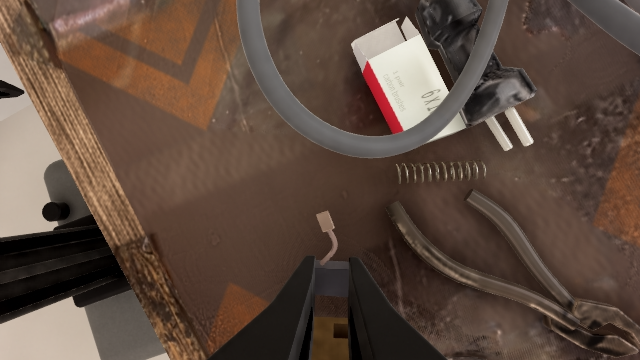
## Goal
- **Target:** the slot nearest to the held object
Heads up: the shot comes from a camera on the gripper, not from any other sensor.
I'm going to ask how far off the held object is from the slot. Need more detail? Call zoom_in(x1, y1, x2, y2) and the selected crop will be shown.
zoom_in(190, 100, 450, 360)
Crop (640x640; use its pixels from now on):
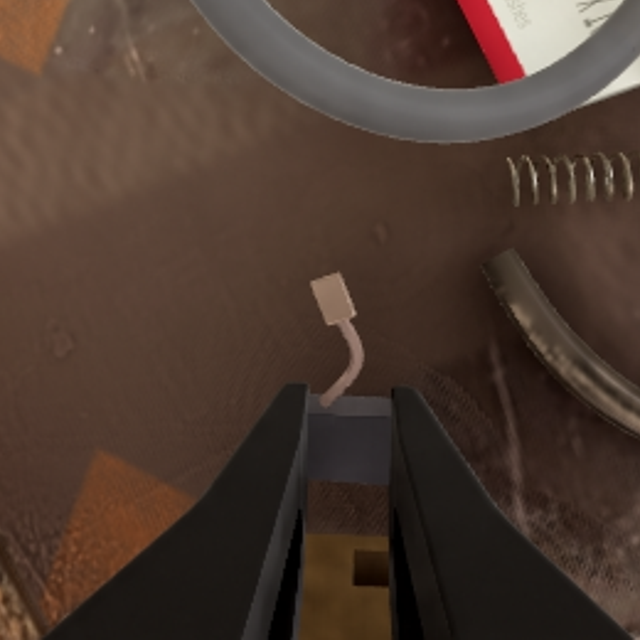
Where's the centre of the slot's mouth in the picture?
[400, 569]
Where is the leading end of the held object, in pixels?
[348, 472]
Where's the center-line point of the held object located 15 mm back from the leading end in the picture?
[347, 370]
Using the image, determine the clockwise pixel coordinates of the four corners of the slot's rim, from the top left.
[352, 549], [447, 553], [451, 589], [351, 585]
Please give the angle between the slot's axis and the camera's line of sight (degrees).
46
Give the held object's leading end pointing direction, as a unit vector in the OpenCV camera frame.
[0.02, 0.96, 0.29]
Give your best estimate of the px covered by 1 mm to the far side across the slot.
4.8
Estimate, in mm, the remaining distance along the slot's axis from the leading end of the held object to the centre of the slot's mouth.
27.7 mm
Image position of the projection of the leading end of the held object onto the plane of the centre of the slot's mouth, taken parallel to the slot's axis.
[347, 631]
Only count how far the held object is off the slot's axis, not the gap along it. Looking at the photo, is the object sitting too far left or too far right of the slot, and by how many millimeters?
Too far left, 7.7 mm
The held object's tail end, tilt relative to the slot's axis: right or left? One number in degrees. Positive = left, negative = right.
1
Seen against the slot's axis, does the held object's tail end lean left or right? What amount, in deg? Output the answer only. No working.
1 degree left
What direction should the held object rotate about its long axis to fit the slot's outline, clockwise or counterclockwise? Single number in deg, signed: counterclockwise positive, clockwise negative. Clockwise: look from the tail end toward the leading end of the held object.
5
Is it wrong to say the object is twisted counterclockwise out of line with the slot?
Yes
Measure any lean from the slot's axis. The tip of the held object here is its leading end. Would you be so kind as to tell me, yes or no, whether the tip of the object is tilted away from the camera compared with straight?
No
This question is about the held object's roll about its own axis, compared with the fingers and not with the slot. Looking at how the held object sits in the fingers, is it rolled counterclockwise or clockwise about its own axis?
clockwise
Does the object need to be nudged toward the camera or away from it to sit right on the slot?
Away from it
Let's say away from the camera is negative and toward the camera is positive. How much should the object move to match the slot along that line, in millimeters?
-12.6 mm
